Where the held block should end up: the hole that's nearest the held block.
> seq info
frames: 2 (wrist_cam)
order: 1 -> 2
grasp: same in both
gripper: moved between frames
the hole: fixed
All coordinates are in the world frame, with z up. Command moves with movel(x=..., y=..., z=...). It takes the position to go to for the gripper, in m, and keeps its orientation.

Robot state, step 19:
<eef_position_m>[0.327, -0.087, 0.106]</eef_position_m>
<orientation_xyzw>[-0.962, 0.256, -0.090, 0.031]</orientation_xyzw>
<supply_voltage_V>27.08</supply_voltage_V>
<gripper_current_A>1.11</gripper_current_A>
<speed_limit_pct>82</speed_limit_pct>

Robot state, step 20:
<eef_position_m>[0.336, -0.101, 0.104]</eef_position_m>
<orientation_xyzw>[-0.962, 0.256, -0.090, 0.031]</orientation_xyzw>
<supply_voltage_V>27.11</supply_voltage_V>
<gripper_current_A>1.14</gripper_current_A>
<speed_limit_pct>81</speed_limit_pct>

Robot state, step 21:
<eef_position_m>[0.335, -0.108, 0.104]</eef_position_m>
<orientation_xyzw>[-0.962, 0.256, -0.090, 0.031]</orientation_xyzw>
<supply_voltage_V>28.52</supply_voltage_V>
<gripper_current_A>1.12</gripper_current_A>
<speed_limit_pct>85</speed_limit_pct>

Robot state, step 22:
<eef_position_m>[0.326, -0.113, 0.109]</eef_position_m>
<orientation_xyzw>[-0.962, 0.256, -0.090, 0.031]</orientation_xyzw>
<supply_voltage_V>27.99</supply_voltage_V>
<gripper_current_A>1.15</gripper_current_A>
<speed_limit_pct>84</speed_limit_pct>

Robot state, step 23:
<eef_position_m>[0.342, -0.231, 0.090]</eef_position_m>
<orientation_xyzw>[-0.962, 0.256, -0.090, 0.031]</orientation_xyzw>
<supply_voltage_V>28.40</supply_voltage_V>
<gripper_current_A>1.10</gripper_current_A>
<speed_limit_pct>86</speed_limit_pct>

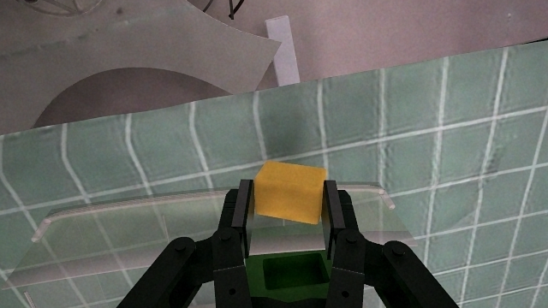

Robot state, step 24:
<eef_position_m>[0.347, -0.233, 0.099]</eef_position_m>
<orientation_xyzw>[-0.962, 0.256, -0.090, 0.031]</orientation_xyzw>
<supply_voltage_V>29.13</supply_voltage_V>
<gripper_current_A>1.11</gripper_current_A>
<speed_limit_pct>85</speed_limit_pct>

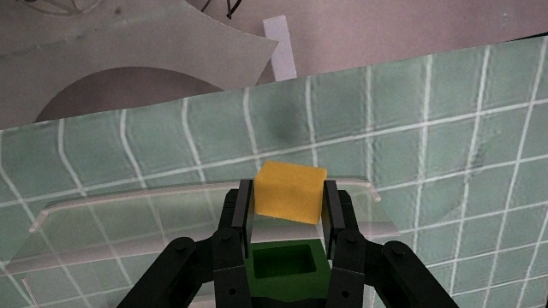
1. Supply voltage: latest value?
29.13 V

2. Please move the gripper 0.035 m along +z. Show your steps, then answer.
Now at [0.347, -0.233, 0.099]
Move by [0.000, 0.000, 0.035]
x: 0.347 + 0.000 = 0.347
y: -0.233 + 0.000 = -0.233
z: 0.099 + 0.035 = 0.134
So: movel(x=0.347, y=-0.233, z=0.134)
